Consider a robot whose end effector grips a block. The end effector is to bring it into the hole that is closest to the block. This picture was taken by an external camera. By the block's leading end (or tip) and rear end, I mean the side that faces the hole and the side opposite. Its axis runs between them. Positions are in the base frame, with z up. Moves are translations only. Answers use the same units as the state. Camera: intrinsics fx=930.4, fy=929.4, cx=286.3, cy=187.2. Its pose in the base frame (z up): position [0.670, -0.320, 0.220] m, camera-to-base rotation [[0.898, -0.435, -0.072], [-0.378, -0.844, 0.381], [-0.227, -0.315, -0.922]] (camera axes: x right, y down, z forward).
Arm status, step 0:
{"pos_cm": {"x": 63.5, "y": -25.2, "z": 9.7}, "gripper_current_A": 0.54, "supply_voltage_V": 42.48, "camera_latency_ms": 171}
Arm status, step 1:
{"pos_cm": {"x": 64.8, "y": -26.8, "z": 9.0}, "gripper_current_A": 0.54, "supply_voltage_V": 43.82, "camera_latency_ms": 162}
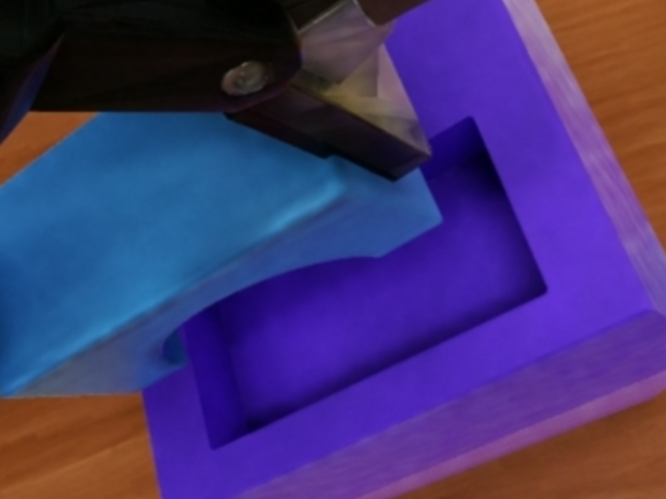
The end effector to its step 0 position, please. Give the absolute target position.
{"x": 63.5, "y": -25.2, "z": 9.7}
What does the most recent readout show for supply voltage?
43.82 V
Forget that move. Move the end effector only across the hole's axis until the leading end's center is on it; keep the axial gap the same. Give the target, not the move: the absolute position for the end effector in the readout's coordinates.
{"x": 65.3, "y": -27.9, "z": 9.4}
